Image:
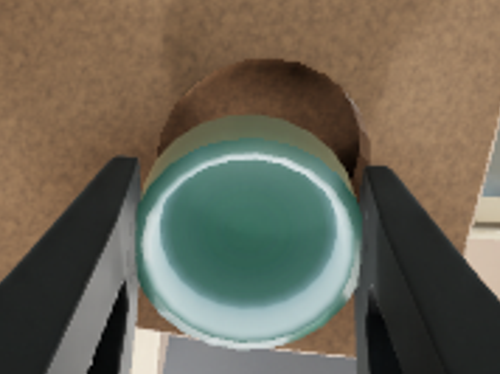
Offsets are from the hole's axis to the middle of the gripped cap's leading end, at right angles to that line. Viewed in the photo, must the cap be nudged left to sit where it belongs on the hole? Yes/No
No

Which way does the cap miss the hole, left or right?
left

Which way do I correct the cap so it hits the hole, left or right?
right

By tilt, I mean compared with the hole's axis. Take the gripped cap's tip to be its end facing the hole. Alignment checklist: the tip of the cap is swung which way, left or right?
right

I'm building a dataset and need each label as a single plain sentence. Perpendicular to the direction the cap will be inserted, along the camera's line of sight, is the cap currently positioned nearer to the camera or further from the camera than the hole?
It is positioned further from the camera.
